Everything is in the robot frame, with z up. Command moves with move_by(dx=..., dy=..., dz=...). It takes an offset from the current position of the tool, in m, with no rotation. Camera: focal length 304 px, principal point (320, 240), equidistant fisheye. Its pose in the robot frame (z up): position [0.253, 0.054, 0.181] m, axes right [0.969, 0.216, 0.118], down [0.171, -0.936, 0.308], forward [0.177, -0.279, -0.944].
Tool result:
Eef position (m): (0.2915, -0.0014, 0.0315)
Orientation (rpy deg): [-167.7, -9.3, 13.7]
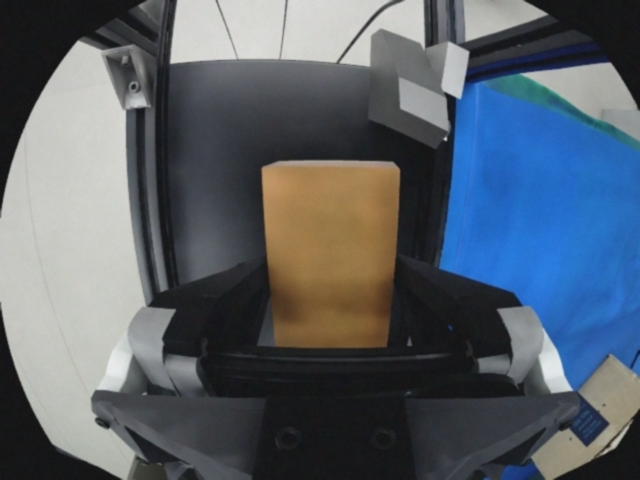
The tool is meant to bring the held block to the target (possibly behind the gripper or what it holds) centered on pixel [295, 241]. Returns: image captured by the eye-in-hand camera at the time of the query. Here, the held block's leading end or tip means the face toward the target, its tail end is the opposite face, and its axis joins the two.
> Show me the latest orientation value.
[-167.7, -9.3, 13.7]
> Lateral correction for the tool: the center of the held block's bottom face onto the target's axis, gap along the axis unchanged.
move_by(dx=-0.0209, dy=-0.0043, dz=0.0000)
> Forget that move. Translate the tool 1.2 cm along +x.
move_by(dx=0.0120, dy=0.0000, dz=0.0000)
